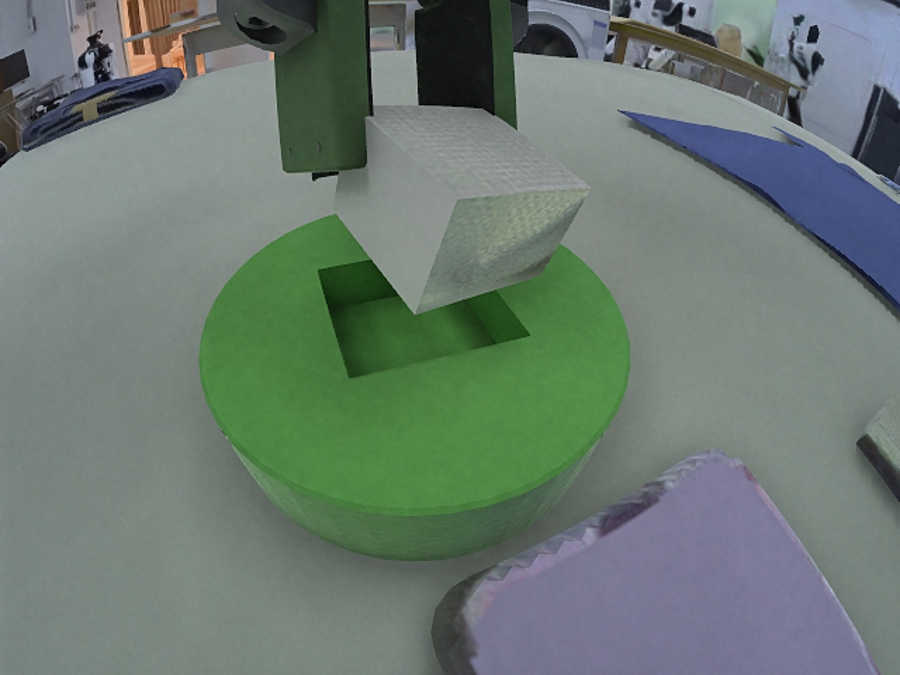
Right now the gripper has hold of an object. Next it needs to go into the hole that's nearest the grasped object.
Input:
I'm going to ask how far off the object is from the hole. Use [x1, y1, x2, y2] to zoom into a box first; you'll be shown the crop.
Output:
[240, 10, 690, 460]
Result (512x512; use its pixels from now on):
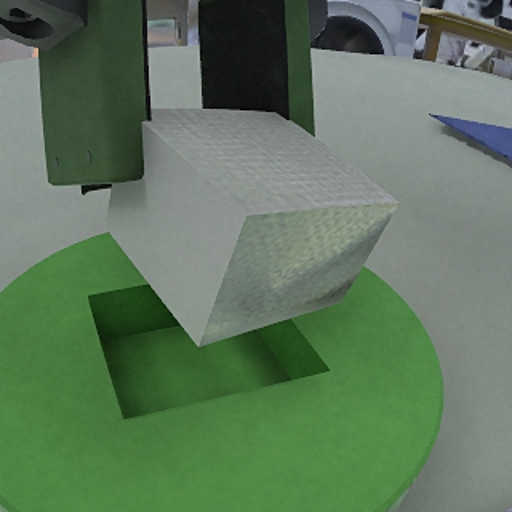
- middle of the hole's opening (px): (197, 329)
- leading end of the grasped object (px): (225, 263)
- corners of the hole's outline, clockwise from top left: (88, 295), (254, 266), (329, 371), (115, 421)
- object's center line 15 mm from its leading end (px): (255, 184)
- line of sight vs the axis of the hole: 51°
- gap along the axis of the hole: 13.3 mm
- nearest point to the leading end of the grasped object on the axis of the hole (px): (197, 264)
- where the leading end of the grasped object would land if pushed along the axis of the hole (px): (222, 327)
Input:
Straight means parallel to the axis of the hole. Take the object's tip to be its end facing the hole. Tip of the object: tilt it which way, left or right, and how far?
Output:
14° to the right
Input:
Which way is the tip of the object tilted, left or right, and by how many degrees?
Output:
Left, 14 degrees
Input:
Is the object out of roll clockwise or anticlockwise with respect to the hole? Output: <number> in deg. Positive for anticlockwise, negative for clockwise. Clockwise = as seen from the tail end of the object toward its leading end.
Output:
+16
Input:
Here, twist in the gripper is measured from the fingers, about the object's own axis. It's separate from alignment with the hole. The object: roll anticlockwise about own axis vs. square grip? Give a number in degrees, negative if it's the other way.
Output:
-3
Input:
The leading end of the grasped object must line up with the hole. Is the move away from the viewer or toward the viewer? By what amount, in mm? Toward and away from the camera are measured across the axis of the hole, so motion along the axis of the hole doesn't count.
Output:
0.7 mm toward
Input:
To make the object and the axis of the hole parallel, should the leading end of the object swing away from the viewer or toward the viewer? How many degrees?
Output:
6° toward
